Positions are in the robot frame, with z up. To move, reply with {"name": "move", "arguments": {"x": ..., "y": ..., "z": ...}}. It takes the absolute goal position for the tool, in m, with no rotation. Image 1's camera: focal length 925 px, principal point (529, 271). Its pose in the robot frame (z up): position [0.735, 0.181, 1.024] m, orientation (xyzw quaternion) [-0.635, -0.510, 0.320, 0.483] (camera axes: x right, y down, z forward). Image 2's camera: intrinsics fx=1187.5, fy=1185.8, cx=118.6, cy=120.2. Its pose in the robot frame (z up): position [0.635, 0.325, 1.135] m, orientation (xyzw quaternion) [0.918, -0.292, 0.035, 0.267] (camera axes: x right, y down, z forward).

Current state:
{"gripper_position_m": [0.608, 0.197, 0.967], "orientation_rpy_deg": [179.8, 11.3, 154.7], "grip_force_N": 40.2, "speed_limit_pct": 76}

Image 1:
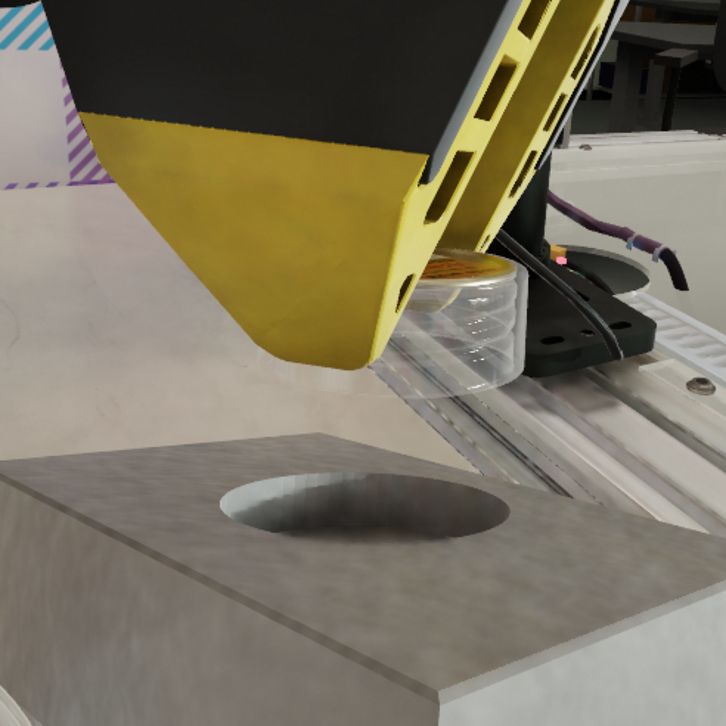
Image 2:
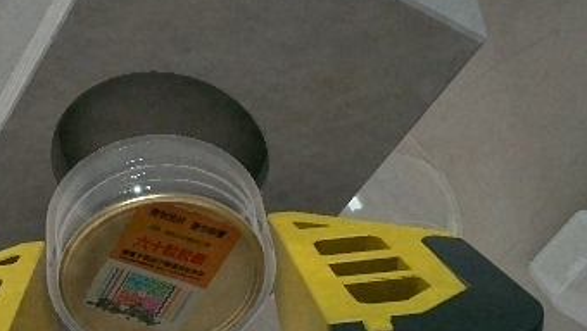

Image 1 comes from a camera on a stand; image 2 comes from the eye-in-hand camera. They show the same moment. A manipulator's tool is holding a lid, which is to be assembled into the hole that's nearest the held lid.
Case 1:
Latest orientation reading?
[179.8, 11.3, 154.7]
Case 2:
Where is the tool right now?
[0.608, 0.197, 0.967]
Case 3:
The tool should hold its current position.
{"name": "move", "arguments": {"x": 0.608, "y": 0.197, "z": 0.967}}
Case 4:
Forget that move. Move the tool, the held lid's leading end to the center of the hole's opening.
{"name": "move", "arguments": {"x": 0.613, "y": 0.193, "z": 0.946}}
